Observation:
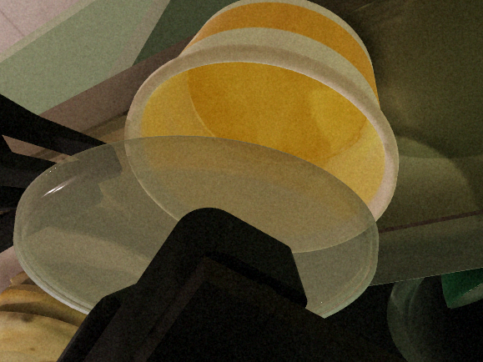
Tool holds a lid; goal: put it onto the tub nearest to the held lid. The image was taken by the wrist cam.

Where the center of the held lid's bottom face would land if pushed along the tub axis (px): (227, 163)
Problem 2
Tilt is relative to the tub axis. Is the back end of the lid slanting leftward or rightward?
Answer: It slants rightward.
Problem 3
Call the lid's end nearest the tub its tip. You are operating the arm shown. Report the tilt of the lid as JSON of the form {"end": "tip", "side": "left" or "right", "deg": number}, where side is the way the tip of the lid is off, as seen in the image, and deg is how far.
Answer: {"end": "tip", "side": "left", "deg": 11}
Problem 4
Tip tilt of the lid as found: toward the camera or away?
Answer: As found, the tip is tilted 4° toward the camera.
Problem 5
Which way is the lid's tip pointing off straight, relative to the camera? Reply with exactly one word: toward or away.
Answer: toward
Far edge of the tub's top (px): (232, 246)
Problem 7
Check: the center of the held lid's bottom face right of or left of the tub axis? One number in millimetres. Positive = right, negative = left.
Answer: -11.2
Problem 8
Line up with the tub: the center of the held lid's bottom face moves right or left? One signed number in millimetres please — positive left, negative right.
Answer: -11.2
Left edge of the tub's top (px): (122, 132)
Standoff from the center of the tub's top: 41.0 mm
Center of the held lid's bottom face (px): (200, 250)
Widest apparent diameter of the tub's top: 279 px
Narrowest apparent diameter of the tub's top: 192 px
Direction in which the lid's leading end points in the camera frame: [0.01, -0.78, 0.63]
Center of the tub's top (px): (256, 170)
